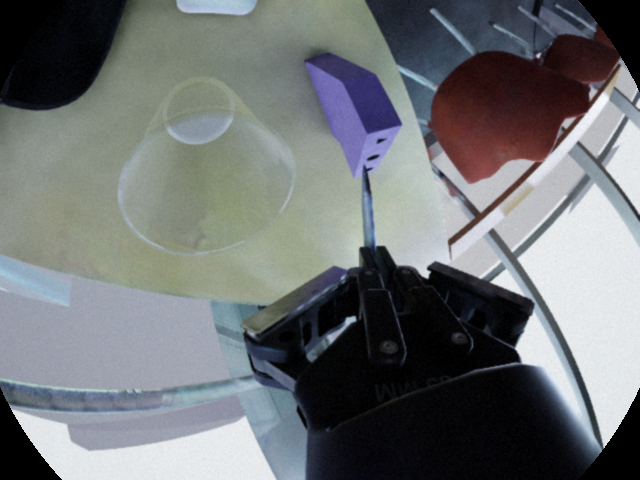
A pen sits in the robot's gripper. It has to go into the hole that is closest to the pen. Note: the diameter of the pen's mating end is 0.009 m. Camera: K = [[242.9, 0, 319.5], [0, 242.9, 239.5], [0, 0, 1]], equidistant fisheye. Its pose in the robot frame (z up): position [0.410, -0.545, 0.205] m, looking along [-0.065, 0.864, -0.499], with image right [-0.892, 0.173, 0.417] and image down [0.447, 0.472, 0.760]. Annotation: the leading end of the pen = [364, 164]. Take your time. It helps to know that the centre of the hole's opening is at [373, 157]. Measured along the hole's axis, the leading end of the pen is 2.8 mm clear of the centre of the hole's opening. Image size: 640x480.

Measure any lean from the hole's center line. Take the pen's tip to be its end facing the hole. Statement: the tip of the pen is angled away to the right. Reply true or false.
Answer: true
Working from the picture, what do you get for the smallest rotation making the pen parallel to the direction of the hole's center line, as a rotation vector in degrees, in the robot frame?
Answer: [-10, -16, 10]
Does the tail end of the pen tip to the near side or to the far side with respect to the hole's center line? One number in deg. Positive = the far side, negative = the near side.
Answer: -17
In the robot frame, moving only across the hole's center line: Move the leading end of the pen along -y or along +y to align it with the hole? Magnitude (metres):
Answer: Unclear from this view: probably between 0.0040 m -y and 0.0070 m +y. I'd look again from closer, or from another side.
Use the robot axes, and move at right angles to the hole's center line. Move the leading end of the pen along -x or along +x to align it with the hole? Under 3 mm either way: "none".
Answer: -x
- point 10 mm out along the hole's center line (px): [377, 168]
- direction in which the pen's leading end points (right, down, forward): [-0.01, -0.98, 0.21]
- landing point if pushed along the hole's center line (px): [362, 160]
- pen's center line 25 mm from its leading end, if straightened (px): [375, 192]
